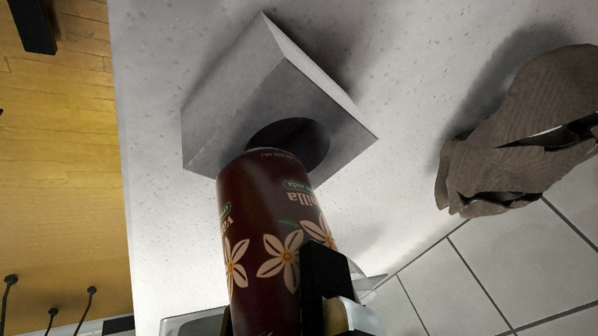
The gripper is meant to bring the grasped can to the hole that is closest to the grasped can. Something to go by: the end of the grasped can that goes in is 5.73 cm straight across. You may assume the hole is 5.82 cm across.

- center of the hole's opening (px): (287, 153)
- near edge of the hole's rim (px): (279, 120)
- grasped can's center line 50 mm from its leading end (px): (277, 240)
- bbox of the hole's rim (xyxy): [242, 117, 330, 182]
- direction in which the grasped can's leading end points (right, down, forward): [-0.29, -0.73, 0.62]
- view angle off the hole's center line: 49 degrees
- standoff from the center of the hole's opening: 1.4 mm
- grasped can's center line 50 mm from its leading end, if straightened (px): (277, 240)
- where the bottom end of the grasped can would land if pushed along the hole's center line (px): (258, 170)
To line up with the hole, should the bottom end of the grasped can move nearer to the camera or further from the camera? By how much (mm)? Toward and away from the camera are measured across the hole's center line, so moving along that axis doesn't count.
nearer, 7.2 mm
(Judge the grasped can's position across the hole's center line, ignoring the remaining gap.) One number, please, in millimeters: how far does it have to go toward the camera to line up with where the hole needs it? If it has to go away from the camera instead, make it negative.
+7.2 mm
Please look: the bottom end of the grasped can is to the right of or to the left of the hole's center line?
left
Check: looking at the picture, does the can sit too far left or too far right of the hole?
Too far left
